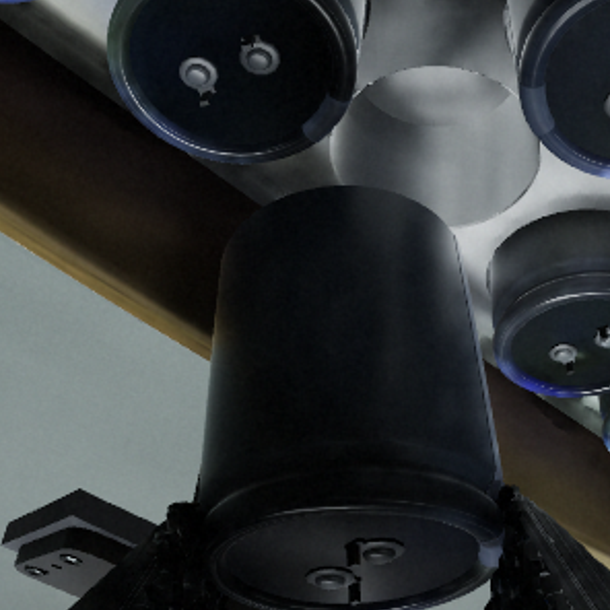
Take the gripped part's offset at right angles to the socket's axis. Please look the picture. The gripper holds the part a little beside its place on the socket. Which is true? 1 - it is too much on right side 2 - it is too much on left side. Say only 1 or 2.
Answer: 2
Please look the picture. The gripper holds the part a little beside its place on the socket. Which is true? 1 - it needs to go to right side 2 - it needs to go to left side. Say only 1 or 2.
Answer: 1
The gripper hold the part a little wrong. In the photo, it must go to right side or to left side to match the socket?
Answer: Right side
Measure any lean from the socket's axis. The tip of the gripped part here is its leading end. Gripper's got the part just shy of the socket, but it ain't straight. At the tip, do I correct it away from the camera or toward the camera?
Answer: Toward
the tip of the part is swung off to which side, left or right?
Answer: left
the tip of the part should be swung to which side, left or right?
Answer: right
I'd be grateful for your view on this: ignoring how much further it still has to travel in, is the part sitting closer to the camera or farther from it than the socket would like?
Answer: closer
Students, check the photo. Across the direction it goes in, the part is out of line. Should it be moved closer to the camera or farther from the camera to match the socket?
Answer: Farther
